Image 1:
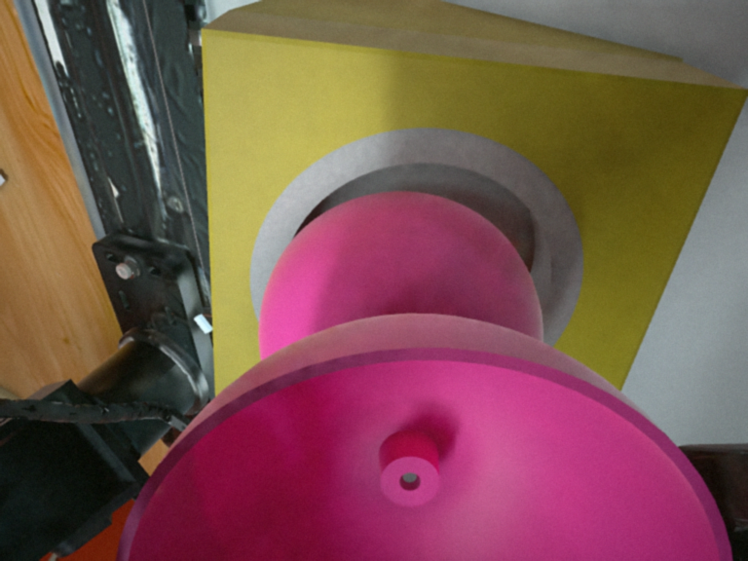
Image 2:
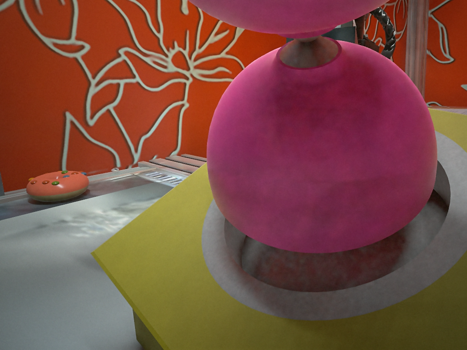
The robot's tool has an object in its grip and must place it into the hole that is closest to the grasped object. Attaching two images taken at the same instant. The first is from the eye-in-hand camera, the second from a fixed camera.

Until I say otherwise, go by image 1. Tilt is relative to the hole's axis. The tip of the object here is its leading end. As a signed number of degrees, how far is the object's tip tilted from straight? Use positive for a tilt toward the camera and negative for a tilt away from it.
-13°
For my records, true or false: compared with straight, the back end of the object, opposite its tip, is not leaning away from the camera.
True
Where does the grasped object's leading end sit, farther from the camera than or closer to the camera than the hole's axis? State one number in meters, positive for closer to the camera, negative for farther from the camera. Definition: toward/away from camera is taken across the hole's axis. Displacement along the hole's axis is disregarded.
-0.005
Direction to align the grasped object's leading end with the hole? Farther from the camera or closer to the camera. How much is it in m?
0.005 m closer
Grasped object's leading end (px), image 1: (399, 327)
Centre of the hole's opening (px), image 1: (416, 291)
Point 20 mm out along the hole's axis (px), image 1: (422, 328)
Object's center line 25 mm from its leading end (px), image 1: (402, 364)
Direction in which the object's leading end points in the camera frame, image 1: [0.01, -0.31, 0.95]
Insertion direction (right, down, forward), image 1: [-0.03, -0.52, 0.86]
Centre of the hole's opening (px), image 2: (326, 198)
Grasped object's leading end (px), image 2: (316, 162)
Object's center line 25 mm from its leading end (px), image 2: (312, 110)
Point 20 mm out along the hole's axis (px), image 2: (313, 158)
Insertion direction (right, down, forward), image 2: [0.36, 0.75, 0.56]
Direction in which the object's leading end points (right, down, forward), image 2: [0.19, 0.70, 0.69]
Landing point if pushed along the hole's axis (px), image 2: (324, 184)
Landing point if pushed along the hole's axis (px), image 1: (396, 307)
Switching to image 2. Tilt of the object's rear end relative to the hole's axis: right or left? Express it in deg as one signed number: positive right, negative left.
10
